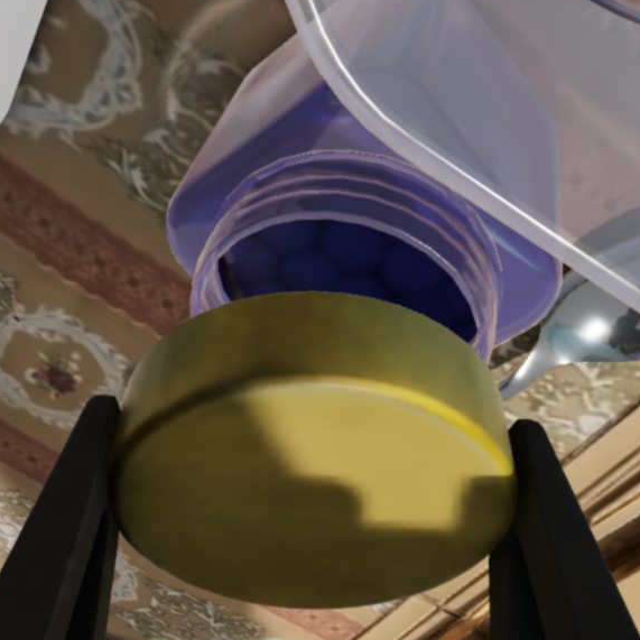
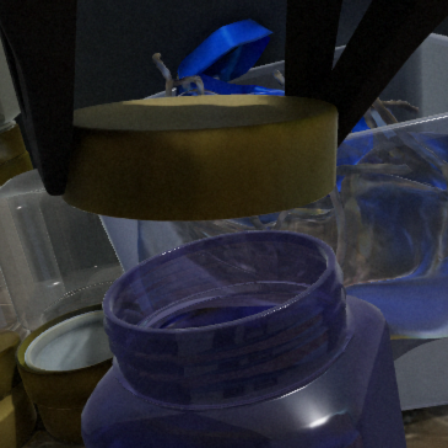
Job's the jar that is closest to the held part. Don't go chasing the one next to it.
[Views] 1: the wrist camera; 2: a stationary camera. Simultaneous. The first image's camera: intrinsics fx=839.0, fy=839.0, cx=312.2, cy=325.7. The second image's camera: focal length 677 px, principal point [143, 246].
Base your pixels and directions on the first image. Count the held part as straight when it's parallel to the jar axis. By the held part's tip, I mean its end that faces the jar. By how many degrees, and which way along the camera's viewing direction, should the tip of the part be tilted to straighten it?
2° away from the camera

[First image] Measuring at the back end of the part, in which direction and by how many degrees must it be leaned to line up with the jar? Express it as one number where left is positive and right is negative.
+11°

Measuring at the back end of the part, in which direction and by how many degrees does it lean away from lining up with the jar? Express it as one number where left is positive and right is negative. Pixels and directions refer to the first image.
-11°
